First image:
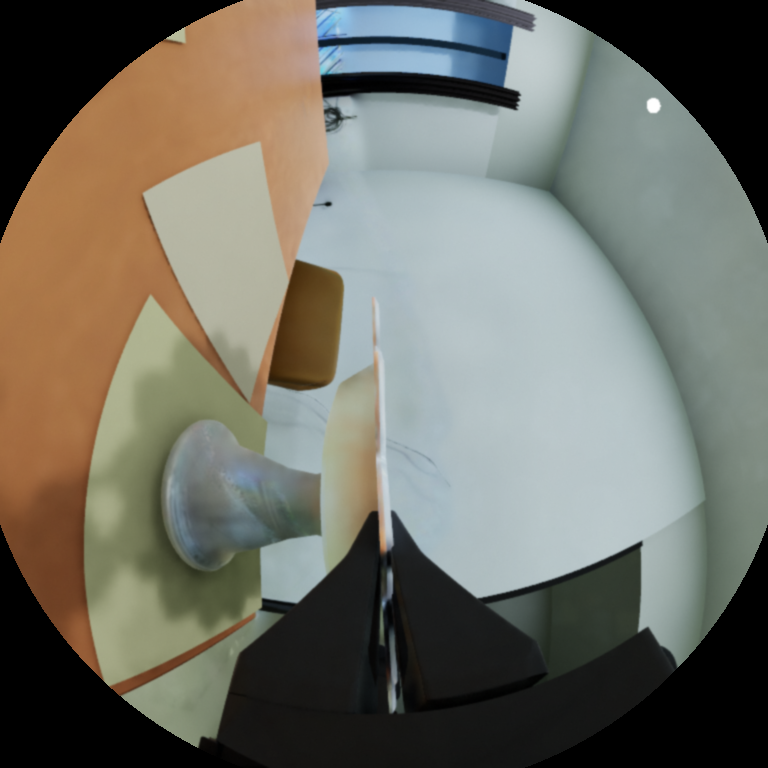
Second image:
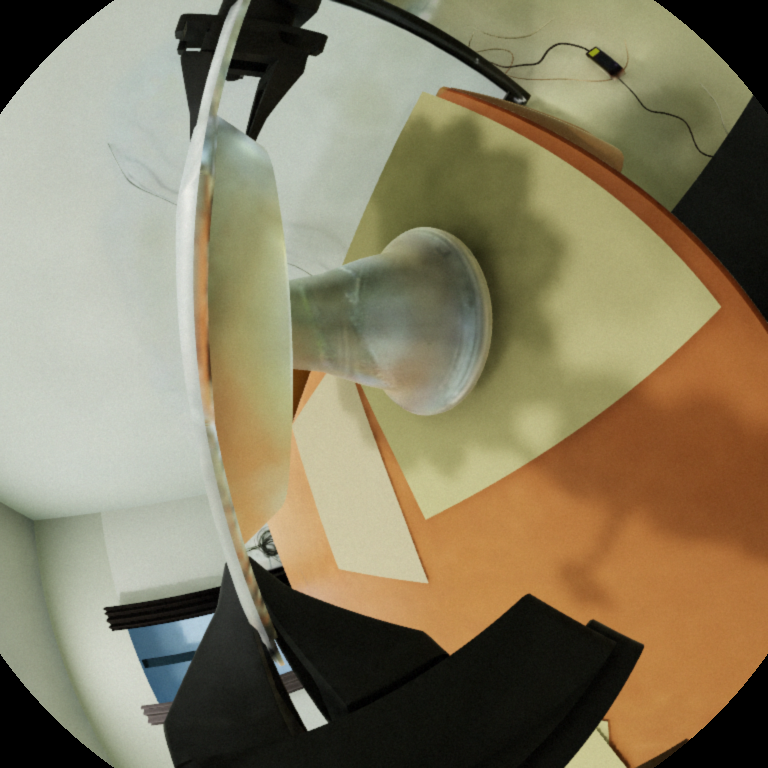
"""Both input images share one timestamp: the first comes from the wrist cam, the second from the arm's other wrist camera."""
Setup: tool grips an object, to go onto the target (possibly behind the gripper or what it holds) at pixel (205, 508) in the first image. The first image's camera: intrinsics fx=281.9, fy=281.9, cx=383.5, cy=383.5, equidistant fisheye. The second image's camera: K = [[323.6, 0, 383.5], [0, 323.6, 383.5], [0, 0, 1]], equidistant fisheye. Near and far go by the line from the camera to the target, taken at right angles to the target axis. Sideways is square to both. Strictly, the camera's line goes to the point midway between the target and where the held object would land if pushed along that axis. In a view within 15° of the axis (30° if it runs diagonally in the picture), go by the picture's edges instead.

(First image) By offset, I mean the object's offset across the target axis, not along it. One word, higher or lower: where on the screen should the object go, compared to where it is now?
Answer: lower
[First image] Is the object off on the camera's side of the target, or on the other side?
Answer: the camera's side
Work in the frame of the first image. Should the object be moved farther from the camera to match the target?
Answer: Yes
